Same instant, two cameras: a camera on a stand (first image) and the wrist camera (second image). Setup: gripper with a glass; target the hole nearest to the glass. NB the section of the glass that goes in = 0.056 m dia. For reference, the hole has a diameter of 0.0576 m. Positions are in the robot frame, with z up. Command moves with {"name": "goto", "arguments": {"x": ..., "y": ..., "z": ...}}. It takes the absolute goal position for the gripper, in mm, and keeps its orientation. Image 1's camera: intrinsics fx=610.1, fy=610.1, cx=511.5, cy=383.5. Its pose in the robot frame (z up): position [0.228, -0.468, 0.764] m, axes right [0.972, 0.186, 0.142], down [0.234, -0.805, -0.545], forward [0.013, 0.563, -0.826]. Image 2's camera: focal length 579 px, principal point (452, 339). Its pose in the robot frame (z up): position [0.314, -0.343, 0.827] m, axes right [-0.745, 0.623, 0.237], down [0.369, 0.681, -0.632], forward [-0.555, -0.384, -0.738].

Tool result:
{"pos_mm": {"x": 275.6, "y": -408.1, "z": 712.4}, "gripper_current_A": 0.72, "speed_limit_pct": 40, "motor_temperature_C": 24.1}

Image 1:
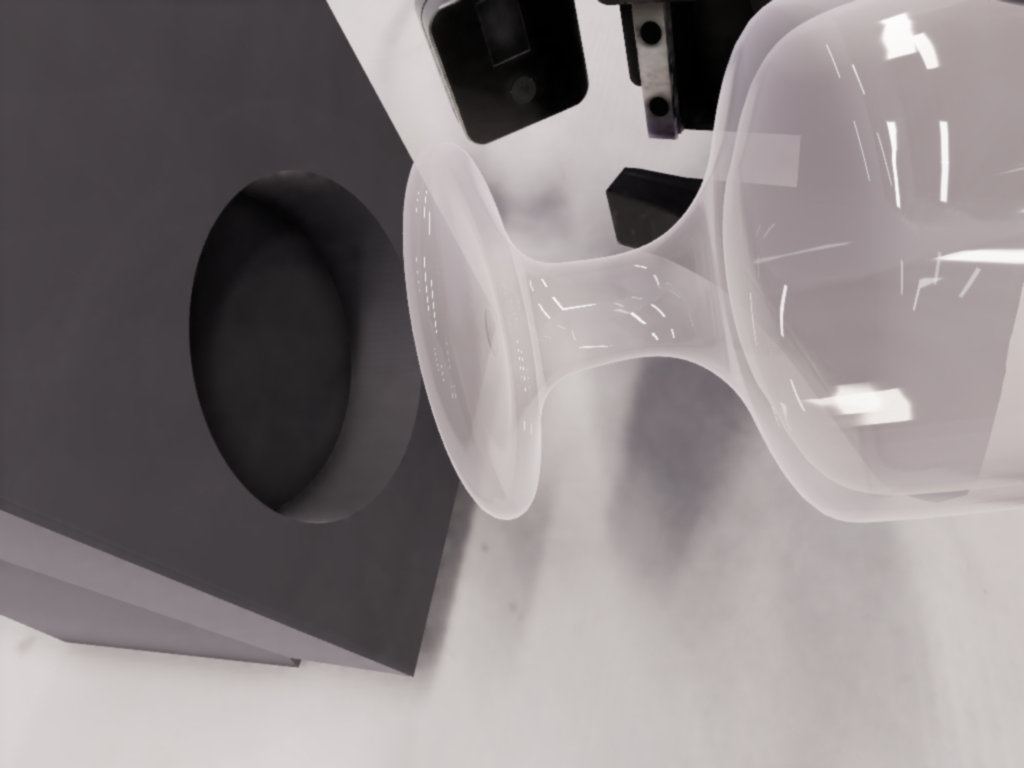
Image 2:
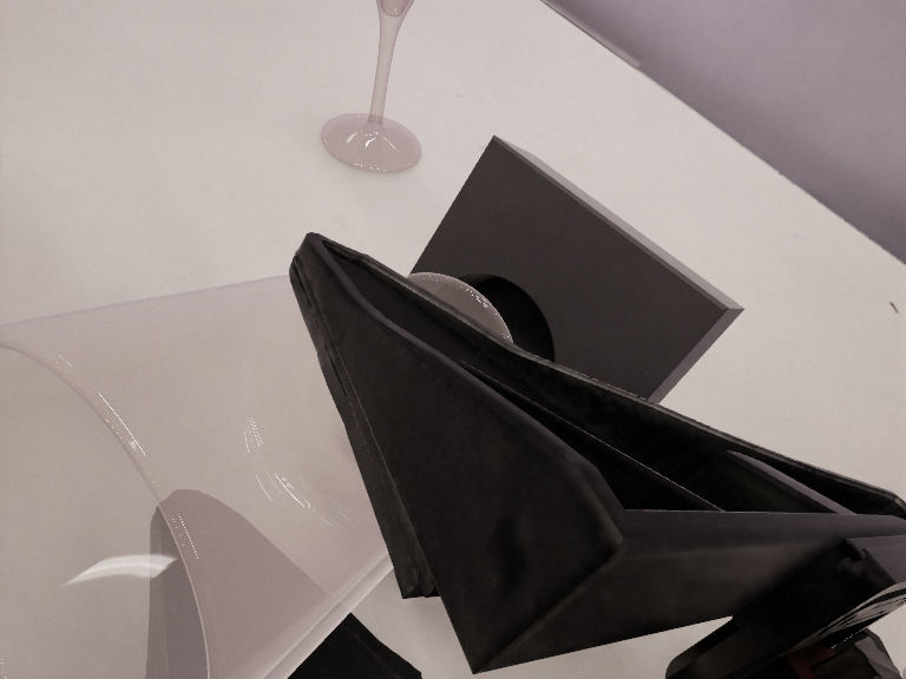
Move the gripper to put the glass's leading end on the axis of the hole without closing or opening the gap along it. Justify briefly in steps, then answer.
Now at {"x": 275.6, "y": -408.1, "z": 712.4}
Move by {"x": 0.2, "y": -0.2, "z": -0.3}
x: 275.6 + 0.2 = 275.8
y: -408.1 - 0.2 = -408.3
z: 712.4 - 0.3 = 712.1
Answer: {"name": "goto", "arguments": {"x": 275.8, "y": -408.3, "z": 712.1}}
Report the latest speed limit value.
40%
